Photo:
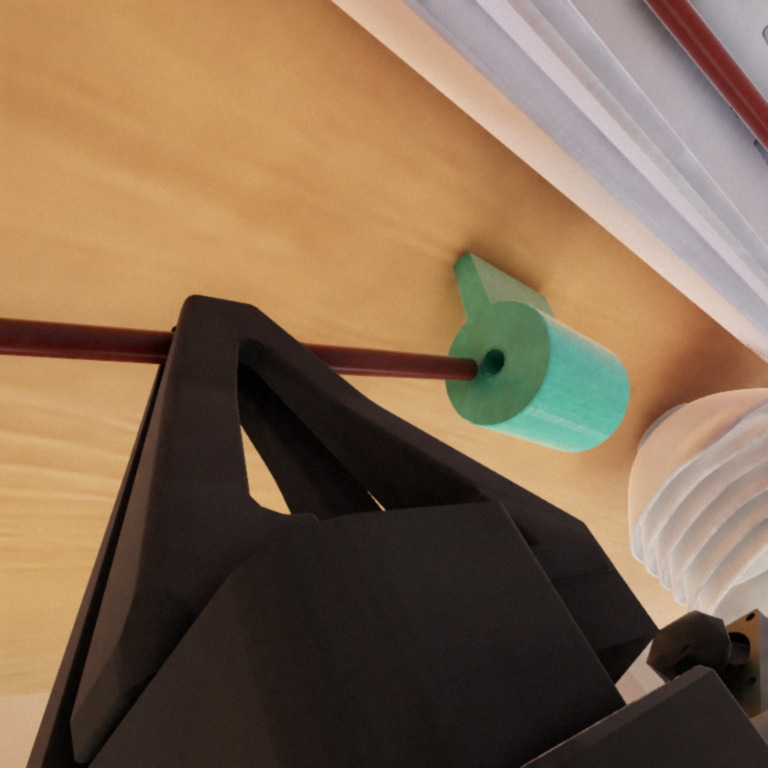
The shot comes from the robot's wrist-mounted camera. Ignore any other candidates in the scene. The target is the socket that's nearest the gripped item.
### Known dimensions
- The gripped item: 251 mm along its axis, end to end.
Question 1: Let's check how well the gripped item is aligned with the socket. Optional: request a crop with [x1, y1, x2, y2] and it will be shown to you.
[380, 260, 540, 420]
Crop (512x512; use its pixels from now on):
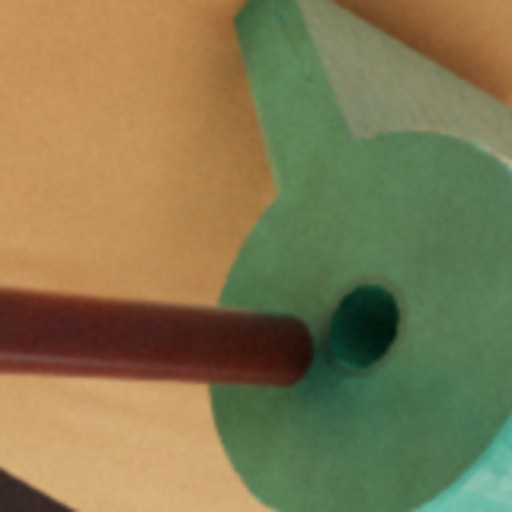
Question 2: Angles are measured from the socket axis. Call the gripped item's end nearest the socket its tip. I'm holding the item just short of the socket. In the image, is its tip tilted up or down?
Up
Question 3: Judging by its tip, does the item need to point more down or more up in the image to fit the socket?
down
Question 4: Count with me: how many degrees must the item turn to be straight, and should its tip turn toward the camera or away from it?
6 degrees, toward the camera.
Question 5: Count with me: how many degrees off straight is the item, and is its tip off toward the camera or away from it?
6 degrees, away from the camera.
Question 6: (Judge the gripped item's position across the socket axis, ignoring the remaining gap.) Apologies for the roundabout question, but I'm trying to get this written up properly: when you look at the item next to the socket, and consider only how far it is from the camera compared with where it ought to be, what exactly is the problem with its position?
It's too far from the camera
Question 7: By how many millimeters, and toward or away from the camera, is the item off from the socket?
5.6 mm away from the camera.
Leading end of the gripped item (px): (283, 350)
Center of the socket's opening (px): (363, 326)
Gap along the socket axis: 1.8 mm
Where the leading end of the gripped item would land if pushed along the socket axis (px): (297, 355)
